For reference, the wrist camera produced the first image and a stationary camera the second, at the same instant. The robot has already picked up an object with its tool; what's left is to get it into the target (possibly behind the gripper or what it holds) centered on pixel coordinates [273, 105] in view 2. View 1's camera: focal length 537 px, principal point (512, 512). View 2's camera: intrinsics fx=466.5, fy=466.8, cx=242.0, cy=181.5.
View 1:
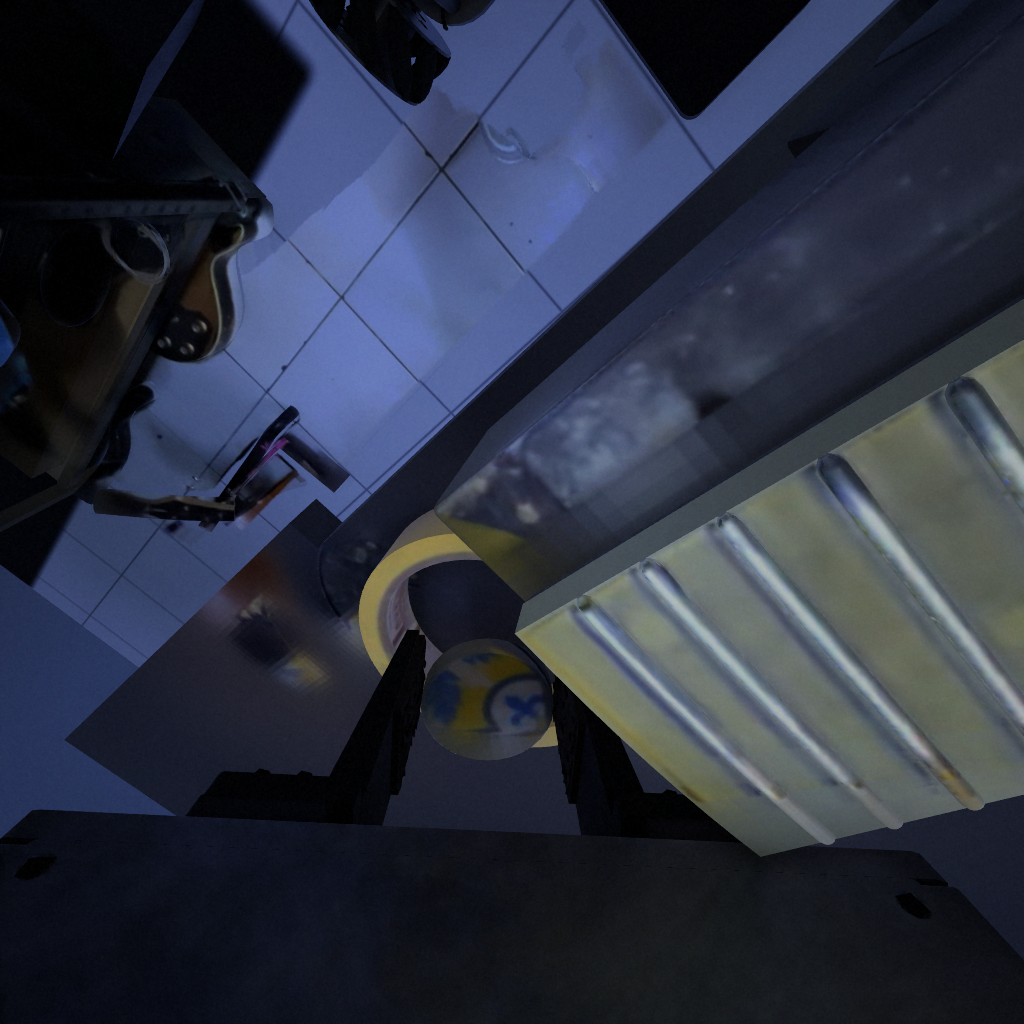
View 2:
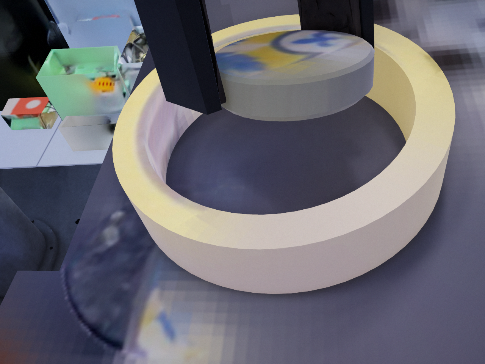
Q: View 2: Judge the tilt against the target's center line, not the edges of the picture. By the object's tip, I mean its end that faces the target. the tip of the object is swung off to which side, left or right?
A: left
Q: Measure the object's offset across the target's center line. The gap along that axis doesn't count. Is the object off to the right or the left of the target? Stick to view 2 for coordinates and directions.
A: It's off to the right.
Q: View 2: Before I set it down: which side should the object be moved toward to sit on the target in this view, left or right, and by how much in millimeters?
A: Left, 5.8 millimeters
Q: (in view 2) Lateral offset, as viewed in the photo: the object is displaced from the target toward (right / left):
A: Right
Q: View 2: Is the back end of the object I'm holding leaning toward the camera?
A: No.
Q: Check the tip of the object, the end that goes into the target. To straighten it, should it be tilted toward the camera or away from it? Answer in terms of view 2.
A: Away from it
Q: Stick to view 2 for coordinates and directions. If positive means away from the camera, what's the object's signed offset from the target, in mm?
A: -5.6 mm
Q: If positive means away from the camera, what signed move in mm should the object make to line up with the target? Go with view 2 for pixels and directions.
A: +5.6 mm
